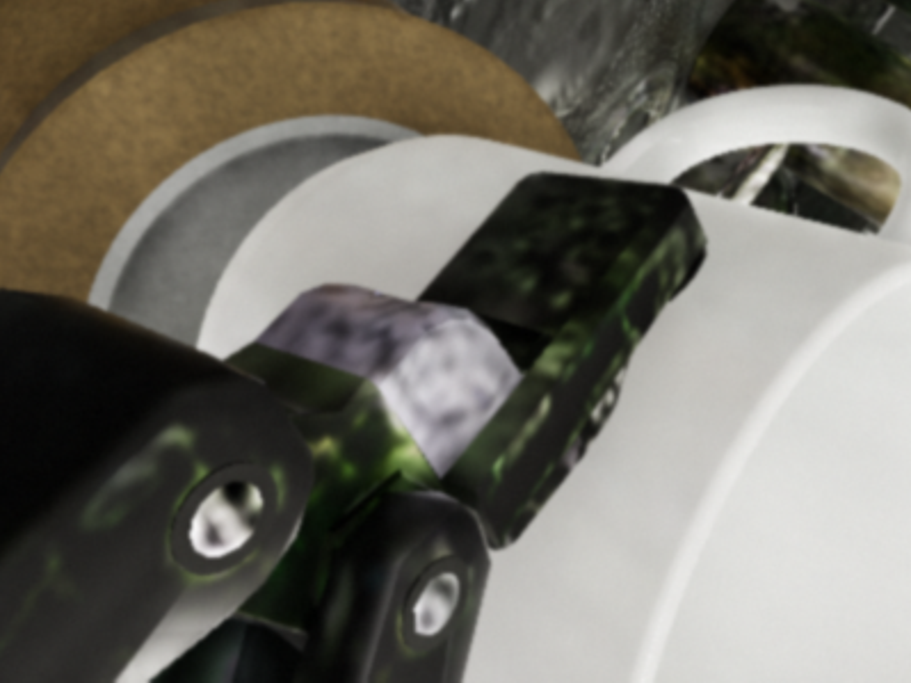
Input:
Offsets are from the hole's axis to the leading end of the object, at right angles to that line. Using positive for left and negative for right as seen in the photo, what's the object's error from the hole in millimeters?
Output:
-5.5 mm

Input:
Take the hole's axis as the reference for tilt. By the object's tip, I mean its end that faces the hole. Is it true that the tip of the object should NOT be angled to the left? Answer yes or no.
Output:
yes

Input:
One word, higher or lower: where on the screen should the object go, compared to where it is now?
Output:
lower

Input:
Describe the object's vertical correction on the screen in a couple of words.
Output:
Move it down

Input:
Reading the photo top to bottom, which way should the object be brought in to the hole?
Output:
Toward the bottom
